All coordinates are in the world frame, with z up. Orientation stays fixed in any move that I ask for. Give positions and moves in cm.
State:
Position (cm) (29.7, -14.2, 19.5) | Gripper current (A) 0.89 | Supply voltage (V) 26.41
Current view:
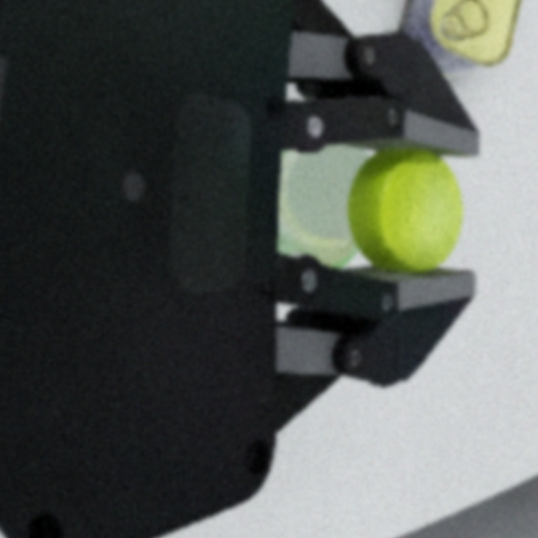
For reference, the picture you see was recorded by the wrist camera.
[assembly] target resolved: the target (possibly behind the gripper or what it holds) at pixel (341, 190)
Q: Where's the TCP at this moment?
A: (29.7, -14.2, 19.5)
